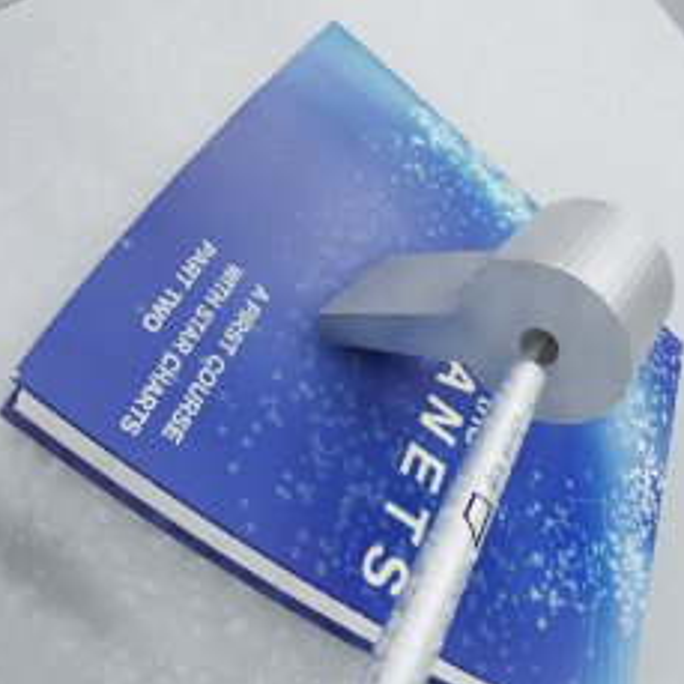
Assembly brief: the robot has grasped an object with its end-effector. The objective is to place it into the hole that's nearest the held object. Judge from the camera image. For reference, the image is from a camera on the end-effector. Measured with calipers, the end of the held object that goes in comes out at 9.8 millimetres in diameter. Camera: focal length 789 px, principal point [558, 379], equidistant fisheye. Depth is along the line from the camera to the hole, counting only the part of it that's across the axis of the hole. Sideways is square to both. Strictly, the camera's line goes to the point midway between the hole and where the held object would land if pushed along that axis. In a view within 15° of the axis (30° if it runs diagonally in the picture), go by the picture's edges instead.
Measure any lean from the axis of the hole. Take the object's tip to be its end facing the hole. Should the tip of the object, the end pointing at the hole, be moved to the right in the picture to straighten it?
Yes
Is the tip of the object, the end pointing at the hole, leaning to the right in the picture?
No
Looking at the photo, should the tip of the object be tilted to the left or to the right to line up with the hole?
To the right.
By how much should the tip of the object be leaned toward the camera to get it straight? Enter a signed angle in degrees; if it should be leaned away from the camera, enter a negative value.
8°
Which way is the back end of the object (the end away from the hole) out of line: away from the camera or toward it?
Toward it
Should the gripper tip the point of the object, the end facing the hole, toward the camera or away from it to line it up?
Toward the camera
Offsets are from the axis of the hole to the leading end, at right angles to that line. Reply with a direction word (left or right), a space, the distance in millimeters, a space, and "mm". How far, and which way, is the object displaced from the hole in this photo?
right 1.6 mm
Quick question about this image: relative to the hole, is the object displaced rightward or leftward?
It's displaced rightward.
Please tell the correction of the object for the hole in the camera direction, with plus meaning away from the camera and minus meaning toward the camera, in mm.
+10.8 mm
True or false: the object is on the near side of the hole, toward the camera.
True
